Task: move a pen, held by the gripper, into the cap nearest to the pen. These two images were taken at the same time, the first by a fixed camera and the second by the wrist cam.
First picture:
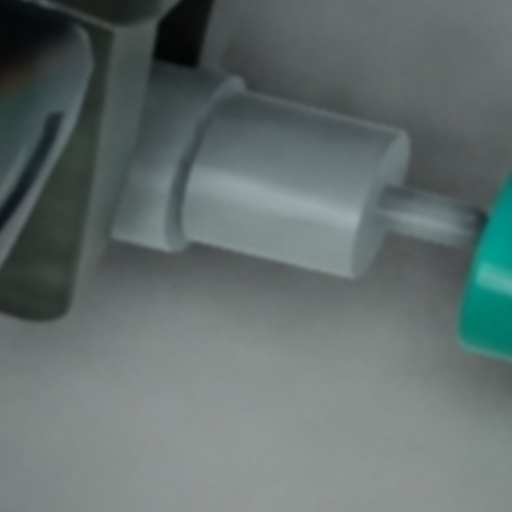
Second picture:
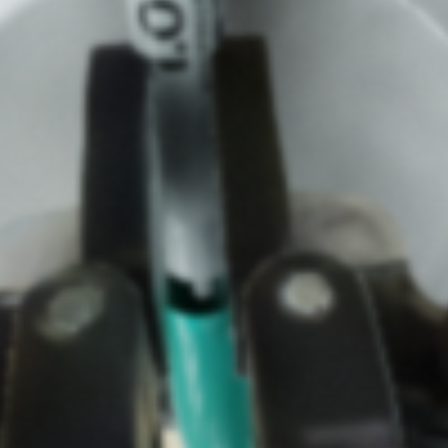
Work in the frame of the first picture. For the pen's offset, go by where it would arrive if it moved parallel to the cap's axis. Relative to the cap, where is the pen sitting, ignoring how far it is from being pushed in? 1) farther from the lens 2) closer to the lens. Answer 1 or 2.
2

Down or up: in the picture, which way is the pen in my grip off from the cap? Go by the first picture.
up

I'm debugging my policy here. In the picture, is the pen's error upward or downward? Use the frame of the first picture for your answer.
Upward
